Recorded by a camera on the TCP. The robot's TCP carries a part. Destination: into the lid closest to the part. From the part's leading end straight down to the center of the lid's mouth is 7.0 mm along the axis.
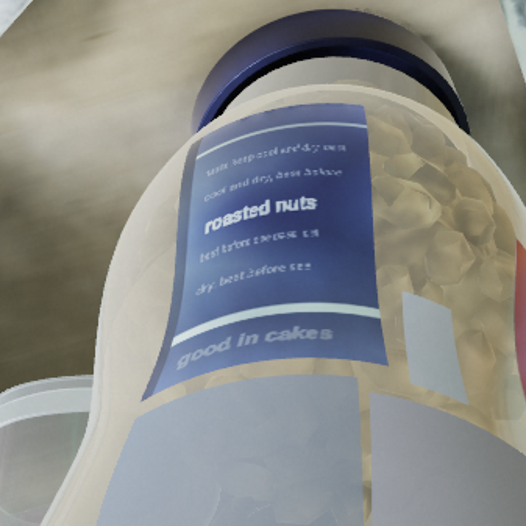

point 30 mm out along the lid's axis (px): (350, 240)
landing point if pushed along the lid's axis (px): (333, 164)
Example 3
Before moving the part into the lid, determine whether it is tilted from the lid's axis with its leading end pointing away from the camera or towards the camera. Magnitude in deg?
6.8° away
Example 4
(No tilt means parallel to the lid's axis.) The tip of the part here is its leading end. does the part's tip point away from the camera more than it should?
yes
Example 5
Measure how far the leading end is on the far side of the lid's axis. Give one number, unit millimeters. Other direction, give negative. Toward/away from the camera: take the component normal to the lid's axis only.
-0.2
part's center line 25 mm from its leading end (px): (336, 235)
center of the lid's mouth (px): (333, 164)
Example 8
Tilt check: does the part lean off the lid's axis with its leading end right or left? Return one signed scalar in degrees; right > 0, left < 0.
6.3
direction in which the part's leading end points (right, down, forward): [-0.01, -0.45, 0.90]
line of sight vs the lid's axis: 33.2°
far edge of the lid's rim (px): (357, 267)
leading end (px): (337, 180)
